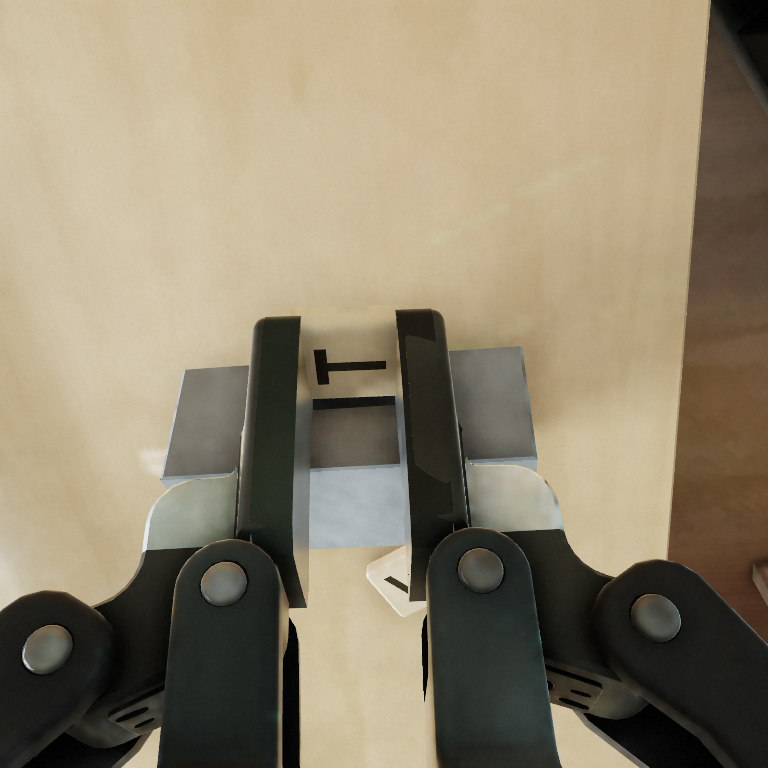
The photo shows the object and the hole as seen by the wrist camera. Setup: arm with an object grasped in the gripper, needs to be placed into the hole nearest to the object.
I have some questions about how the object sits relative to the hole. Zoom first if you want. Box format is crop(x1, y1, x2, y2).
crop(200, 310, 440, 550)
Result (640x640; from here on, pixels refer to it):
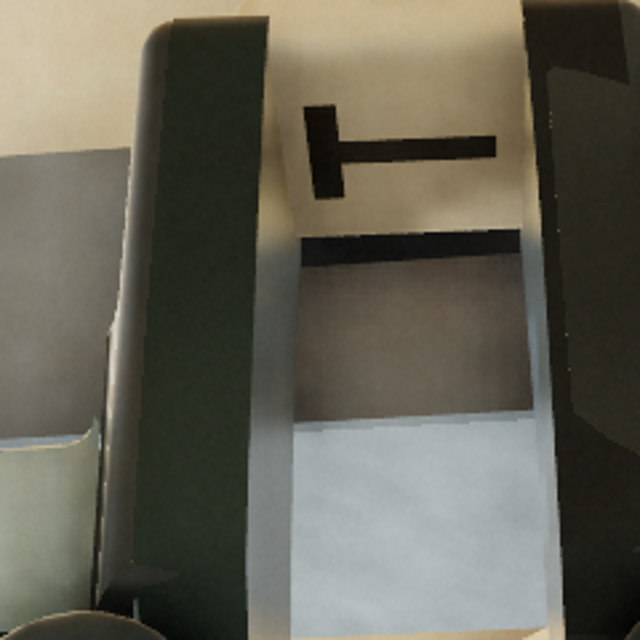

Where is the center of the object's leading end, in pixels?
[408, 213]

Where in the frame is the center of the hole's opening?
[408, 218]

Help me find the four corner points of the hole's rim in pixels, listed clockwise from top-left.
[257, 187], [565, 167], [567, 250], [249, 270]

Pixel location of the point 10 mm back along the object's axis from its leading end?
[401, 114]

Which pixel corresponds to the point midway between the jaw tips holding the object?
[402, 107]

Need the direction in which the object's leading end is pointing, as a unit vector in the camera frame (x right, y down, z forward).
[0.00, 0.60, 0.80]

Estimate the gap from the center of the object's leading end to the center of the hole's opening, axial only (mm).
6.9

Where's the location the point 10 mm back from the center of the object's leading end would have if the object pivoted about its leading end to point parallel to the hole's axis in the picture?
[382, 116]

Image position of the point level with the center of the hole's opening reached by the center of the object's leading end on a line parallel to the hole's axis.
[423, 272]

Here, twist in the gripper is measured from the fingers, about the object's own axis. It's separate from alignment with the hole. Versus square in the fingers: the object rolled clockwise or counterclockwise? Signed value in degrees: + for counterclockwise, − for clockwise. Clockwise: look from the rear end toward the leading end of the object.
0

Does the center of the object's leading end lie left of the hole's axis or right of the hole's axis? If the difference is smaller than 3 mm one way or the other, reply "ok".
ok

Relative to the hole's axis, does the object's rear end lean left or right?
right

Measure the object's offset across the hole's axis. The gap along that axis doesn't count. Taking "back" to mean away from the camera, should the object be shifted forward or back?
back

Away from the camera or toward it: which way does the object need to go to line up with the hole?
away

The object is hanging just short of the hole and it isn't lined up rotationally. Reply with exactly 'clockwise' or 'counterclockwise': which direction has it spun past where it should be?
counterclockwise

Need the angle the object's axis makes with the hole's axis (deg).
7
